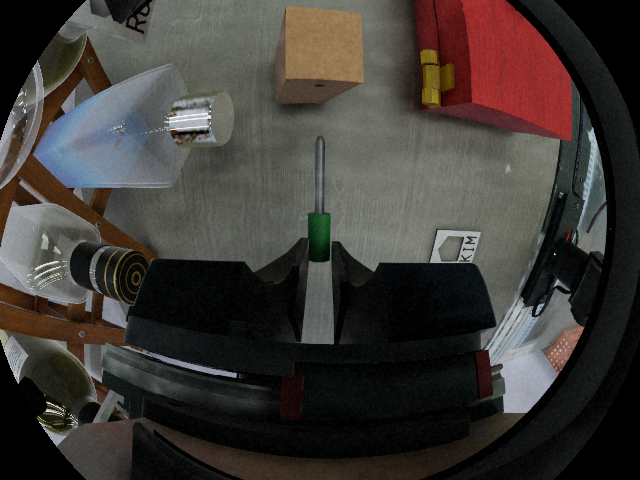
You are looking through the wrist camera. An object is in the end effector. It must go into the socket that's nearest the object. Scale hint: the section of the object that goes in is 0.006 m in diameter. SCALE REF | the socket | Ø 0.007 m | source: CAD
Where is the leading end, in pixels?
(320, 135)
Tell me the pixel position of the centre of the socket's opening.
(319, 85)
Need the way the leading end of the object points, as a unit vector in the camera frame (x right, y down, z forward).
[0.01, -0.97, -0.25]
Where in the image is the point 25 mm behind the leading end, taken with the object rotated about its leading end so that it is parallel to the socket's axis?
(320, 175)
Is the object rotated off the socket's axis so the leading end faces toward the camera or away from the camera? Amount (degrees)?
10.8° away
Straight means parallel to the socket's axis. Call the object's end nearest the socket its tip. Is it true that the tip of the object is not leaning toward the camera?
Yes
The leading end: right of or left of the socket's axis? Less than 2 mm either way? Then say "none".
none
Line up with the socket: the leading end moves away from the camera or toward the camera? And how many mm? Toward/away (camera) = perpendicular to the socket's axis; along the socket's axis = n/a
Unclear from this view: probably between 4 mm toward and 8 mm away. A closer look or another angle would help.
